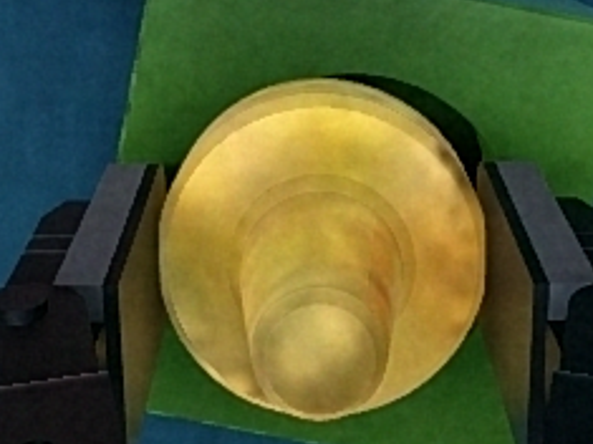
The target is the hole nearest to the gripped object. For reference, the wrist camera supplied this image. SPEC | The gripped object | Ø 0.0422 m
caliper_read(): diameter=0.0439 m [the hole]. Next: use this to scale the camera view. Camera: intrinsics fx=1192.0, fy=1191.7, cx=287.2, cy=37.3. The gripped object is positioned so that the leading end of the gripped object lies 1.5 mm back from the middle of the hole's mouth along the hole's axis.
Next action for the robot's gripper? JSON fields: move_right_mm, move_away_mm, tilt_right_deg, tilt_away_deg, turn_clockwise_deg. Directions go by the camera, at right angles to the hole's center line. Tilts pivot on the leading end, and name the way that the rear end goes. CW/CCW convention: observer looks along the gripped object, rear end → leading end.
{"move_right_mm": 4.4, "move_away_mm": 1.2, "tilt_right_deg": 1, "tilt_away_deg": 3, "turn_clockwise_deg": 0}

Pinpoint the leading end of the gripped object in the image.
(321,230)

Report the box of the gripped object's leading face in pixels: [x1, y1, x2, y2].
[170, 77, 476, 378]

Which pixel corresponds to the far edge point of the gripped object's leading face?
(338,379)

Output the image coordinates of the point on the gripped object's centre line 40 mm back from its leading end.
(321,324)

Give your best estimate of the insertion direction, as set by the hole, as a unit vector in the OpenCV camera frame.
[0.01, -0.13, 0.99]

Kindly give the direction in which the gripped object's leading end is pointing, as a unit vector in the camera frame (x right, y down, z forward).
[0.03, -0.08, 1.00]

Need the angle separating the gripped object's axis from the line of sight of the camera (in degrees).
14°

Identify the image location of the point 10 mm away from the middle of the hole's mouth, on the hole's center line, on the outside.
(357,254)

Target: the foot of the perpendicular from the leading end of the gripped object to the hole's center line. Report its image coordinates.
(354,235)

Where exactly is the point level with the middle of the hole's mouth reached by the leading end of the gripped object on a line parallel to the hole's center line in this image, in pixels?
(321,227)

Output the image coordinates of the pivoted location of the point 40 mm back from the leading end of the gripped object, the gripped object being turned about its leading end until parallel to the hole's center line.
(329,344)
